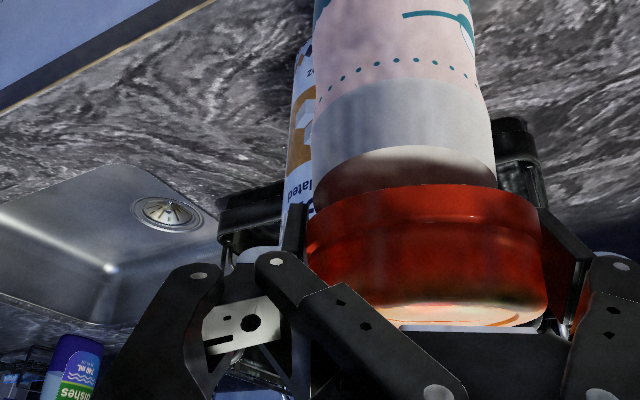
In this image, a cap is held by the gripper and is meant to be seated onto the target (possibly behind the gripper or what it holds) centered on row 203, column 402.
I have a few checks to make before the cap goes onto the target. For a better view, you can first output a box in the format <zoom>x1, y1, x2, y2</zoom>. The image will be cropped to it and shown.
<zoom>290, 70, 620, 400</zoom>
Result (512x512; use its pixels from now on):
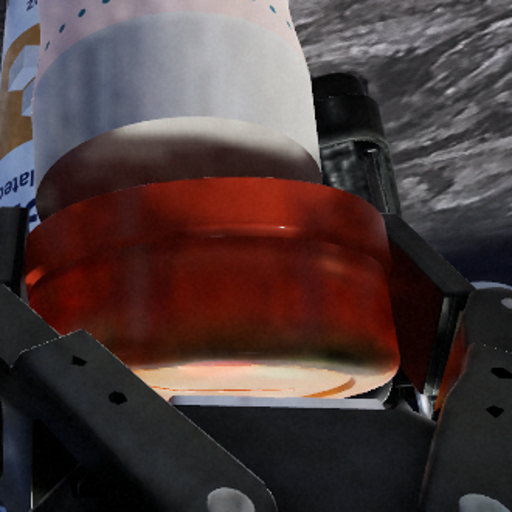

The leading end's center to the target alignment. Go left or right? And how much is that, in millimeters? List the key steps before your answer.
Leading end at [195, 248], target at [175, 207]
Gap along the axis ≈ 8.4 mm
Pushed straight on, it lands at [192, 216]
Its miss has a component of 17.0 px right
Scale that way ≈ 4.53 px/mm
Offset = 17.0 / 4.53 = 3.8 mm
Answer: left, 3.8 mm

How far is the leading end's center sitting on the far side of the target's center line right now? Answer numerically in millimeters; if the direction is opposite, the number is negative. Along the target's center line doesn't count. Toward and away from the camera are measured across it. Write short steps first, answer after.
Leading end at [195, 248], target at [175, 207]
Gap along the axis ≈ 8.4 mm
Pushed straight on, it lands at [192, 216]
Its miss has a component of 10.2 px away from the camera
Scale that way ≈ 2.33 px/mm
Offset = 10.2 / 2.33 = 4.4 mm
Answer: 4.4

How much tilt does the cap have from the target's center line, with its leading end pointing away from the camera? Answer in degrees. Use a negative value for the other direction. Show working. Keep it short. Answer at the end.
Leading end at [195, 248]
30 mm back along its center line: [208, 387]
If it were straight, that would be at [208, 381]
The difference has a component of 7.4 px away from the camera
At about 1.6 px/mm, that's 7.4 / 1.6 = 4.6 mm
Its back end leans asin(4.6 / 30) = 9° that way, so its leading end points toward the camera
Answer: -9

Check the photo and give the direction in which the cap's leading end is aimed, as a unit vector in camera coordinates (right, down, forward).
[0.00, -0.91, 0.41]

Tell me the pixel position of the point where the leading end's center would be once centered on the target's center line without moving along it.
[177, 240]

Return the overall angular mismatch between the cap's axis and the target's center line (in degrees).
9°
